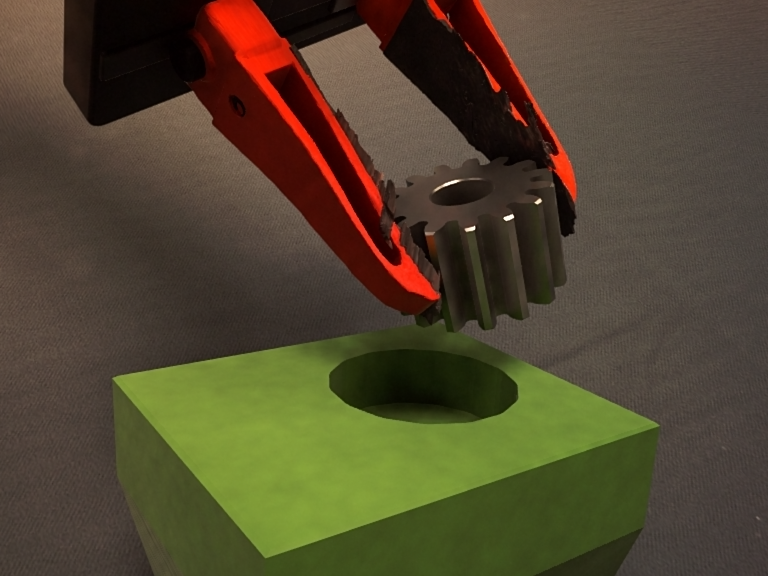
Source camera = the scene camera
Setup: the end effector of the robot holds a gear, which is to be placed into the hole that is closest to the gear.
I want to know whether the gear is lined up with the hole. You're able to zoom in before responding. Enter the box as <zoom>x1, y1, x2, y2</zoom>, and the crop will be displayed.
<zoom>220, 100, 680, 560</zoom>
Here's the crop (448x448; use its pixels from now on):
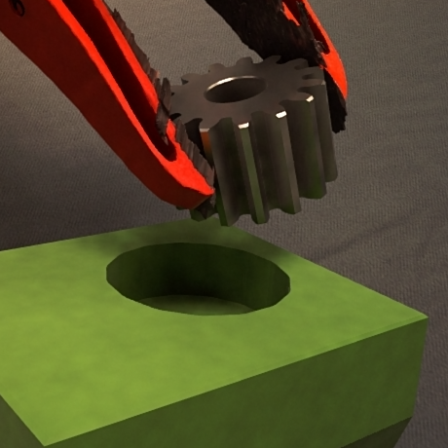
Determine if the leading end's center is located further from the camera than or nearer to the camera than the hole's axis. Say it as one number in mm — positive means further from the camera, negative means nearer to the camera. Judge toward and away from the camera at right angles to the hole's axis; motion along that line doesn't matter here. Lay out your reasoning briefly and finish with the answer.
Leading end at [253, 181], hole at [197, 275]
Gap along the axis ≈ 18.6 mm
Pushed straight in, it lands at [247, 249]
Its miss has a component of 29.4 px further from the camera
Scale that way ≈ 1.46 px/mm
Offset = 29.4 / 1.46 = 20.1 mm
Answer: +20.1
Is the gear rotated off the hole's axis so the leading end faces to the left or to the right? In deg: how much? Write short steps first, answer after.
Leading end at [253, 181]
20 mm back along its center line: [239, 110]
If it were straight, that would be at [259, 103]
The difference has a component of 20.0 px to the left
At about 4.11 px/mm, that's 20.0 / 4.11 = 4.9 mm
Its rear end leans asin(4.9 / 20) = 14° that way, so its leading end points to the right
Answer: right, 14 degrees
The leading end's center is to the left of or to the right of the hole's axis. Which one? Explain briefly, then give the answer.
Leading end at [253, 181], hole at [197, 275]
Gap along the axis ≈ 18.6 mm
Pushed straight in, it lands at [247, 249]
Its miss has a component of 47.2 px to the right
Scale that way ≈ 4.03 px/mm
Offset = 47.2 / 4.03 = 11.7 mm
Answer: right
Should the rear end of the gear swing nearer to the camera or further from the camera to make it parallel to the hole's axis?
further
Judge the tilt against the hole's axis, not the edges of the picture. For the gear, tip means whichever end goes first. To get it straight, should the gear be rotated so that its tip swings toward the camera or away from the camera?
Toward the camera
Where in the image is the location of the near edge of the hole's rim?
[191, 314]
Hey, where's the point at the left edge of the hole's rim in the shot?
[106, 267]
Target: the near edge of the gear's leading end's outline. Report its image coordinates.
[257, 225]
